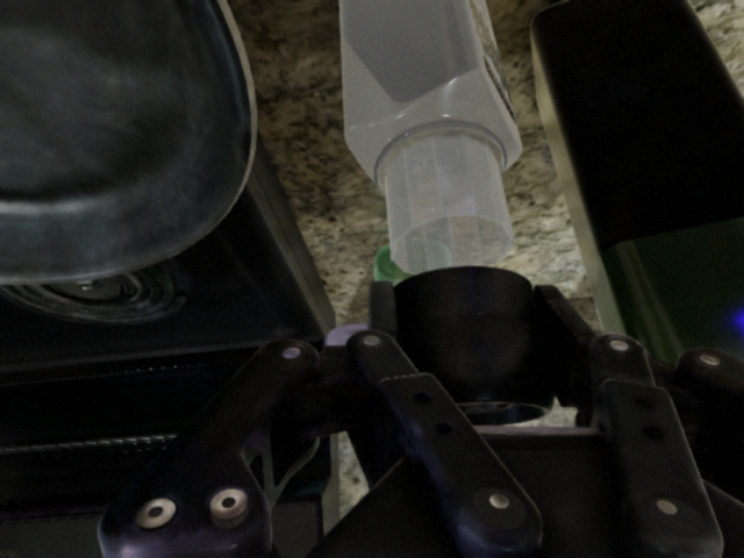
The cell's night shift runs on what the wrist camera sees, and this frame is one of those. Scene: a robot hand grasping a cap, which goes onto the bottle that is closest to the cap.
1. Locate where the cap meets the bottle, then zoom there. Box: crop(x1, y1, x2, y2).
crop(300, 170, 590, 460)
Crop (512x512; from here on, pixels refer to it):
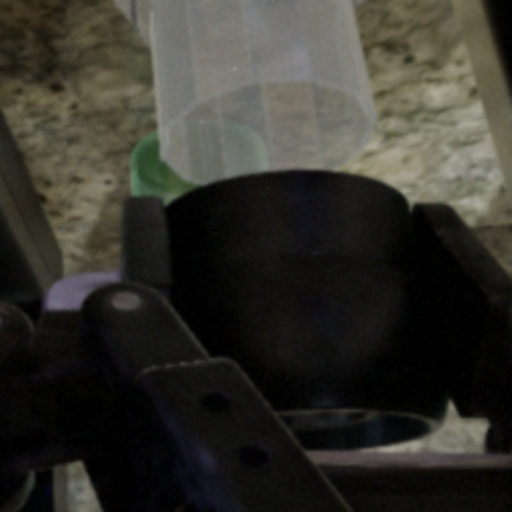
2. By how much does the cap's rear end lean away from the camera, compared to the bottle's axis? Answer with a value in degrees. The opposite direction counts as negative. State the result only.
4
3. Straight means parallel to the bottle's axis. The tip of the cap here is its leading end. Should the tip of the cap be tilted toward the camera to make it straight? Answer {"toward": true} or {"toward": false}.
{"toward": false}
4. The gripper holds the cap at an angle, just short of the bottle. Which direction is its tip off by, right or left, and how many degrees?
Right, 3 degrees
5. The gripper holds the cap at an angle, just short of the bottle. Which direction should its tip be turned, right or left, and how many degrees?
Left, 3 degrees
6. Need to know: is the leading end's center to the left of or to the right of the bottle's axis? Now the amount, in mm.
0 mm
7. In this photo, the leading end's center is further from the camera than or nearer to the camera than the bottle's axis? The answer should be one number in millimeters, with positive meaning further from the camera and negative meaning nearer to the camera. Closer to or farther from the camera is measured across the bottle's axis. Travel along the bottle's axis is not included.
5
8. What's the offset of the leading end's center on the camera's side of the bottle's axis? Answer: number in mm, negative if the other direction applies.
-5
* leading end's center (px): (279, 222)
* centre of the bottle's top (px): (266, 139)
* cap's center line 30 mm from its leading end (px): (292, 382)
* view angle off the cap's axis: 68 degrees
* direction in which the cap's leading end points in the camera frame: [-0.01, -0.91, 0.40]
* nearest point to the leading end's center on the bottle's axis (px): (276, 210)
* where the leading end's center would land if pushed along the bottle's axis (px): (269, 152)
